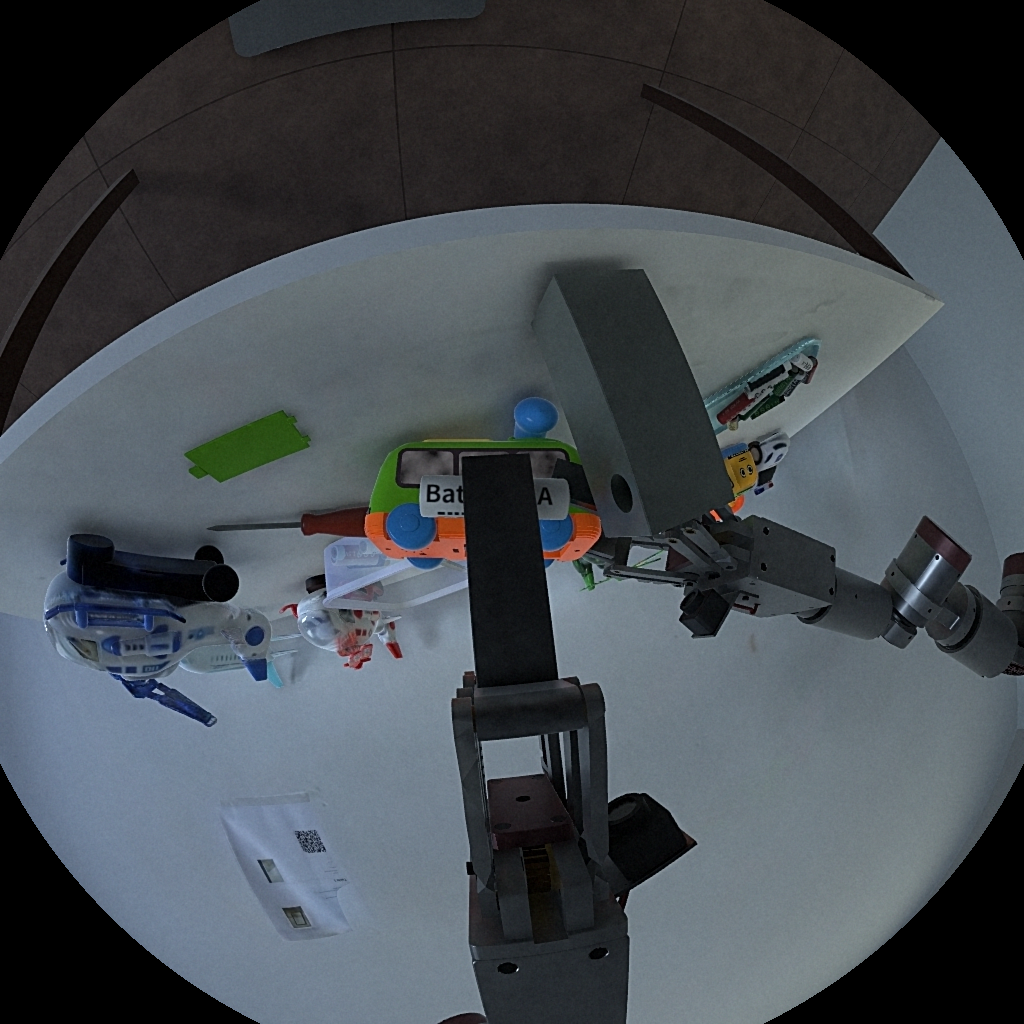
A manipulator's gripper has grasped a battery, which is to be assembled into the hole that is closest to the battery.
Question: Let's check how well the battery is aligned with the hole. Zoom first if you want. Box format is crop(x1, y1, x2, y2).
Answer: crop(420, 330, 730, 640)
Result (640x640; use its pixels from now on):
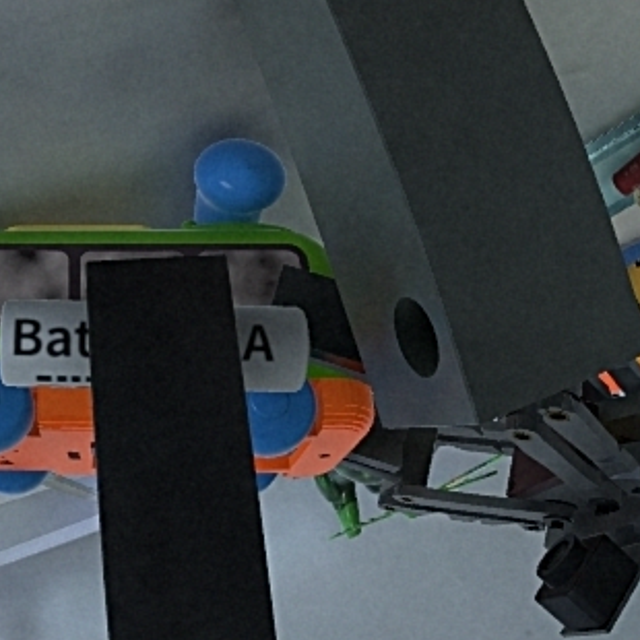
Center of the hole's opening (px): [415, 337]
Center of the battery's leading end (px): [306, 350]
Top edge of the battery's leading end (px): [306, 309]
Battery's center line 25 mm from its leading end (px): [157, 346]
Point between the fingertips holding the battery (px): [152, 323]
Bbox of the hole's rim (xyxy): [393, 297, 439, 377]
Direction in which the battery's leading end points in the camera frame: [0.99, 0.02, 0.10]
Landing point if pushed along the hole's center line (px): [415, 314]
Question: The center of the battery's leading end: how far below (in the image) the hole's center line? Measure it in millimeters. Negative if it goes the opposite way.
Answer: -3.9
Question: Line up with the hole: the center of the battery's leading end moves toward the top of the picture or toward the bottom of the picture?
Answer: Down
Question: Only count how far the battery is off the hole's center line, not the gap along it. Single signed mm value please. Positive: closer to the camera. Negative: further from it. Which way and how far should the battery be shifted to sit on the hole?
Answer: -2.9
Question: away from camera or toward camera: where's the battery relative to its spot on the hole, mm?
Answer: toward camera, 2.9 mm
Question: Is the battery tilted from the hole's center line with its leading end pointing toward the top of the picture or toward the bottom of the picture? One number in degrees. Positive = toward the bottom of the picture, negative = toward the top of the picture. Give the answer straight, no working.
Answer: +19
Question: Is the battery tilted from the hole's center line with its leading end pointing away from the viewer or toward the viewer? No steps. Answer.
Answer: Toward
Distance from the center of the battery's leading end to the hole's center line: 4.9 mm
